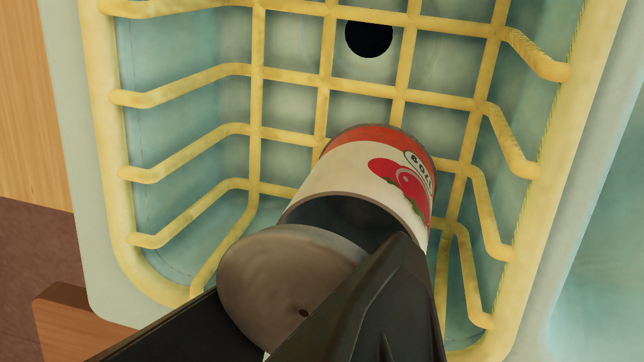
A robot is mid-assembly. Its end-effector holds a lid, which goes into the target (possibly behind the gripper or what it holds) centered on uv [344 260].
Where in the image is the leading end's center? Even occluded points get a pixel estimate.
x=314, y=290
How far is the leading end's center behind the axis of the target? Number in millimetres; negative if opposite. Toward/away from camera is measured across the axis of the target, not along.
-4.1
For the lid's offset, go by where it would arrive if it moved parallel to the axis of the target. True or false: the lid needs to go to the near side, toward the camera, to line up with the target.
False
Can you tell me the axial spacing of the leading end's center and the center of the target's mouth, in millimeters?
21.3 mm
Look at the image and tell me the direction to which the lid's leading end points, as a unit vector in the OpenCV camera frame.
[0.31, -0.55, 0.78]
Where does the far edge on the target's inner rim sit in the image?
x=323, y=312
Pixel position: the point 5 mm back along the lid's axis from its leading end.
x=307, y=305
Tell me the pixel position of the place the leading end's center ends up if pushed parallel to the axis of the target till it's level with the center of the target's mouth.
x=334, y=243
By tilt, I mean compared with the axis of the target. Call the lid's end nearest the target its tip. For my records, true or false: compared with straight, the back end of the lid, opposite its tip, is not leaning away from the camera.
False
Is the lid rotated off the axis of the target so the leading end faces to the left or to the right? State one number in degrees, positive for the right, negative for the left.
1
